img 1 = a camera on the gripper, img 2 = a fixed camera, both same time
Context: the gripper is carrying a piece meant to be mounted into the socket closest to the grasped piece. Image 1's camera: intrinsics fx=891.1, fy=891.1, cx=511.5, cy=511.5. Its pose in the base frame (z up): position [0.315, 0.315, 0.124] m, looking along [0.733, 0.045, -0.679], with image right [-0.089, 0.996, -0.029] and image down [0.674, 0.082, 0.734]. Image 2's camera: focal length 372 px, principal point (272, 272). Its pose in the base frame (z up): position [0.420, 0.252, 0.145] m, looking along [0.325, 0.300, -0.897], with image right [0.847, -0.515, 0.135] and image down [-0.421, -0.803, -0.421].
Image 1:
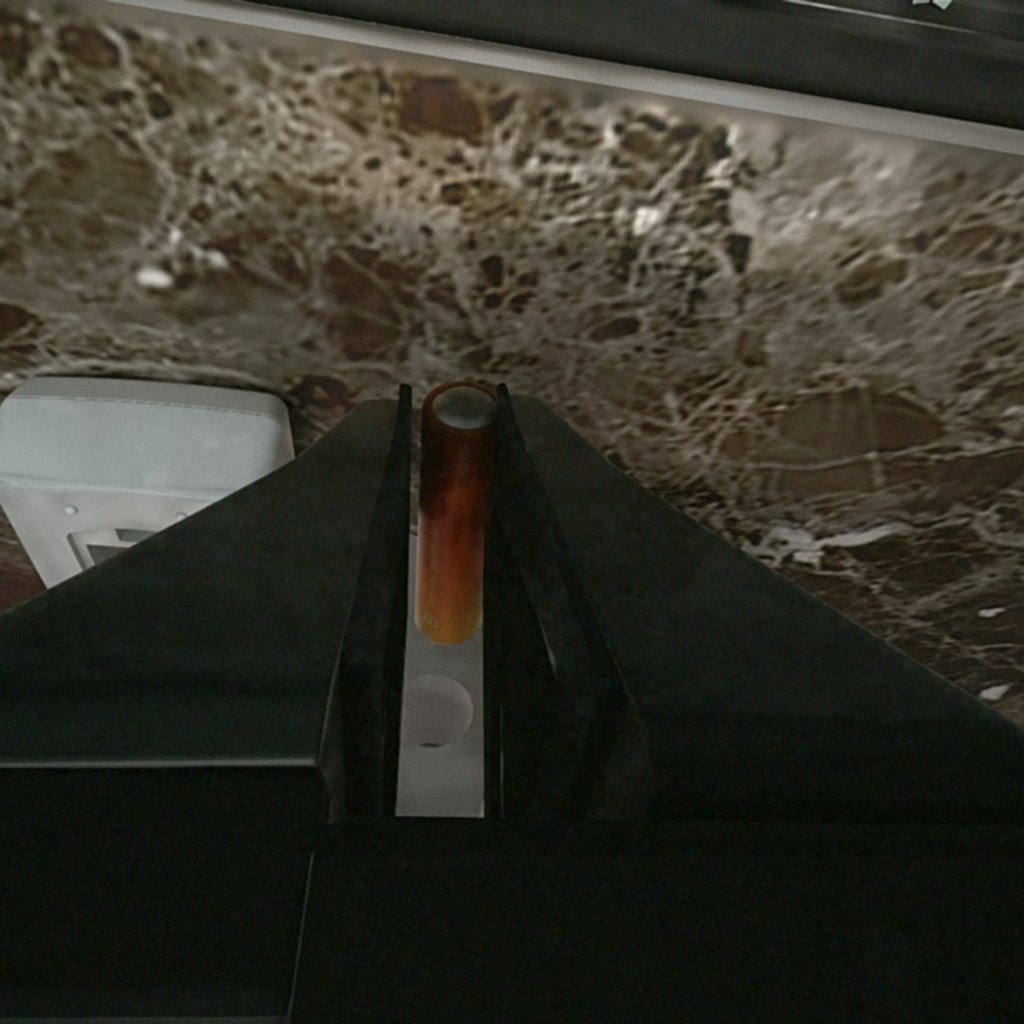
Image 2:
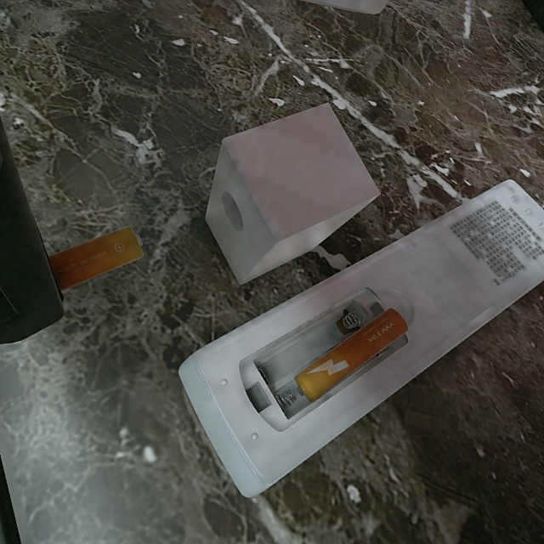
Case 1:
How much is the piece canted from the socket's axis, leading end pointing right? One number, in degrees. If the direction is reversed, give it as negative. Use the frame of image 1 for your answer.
-1

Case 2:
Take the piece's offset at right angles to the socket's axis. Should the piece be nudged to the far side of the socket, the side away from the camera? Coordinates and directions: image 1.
Yes
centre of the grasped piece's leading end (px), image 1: (448, 623)
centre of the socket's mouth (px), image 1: (432, 709)
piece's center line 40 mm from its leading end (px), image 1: (463, 428)
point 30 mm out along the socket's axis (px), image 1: (436, 610)
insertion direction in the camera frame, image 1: [-0.09, 0.67, 0.73]
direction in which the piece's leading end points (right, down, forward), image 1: [-0.10, 0.68, 0.73]
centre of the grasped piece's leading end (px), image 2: (140, 239)
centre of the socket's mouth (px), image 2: (232, 211)
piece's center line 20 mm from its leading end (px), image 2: (72, 266)
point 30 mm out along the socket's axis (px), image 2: (144, 248)
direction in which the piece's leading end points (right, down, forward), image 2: [0.85, -0.41, 0.32]
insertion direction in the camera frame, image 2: [0.85, -0.42, 0.33]
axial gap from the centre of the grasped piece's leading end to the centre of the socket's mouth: 30 mm
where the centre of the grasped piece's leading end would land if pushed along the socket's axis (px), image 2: (229, 203)
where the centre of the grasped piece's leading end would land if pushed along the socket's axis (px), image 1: (441, 722)
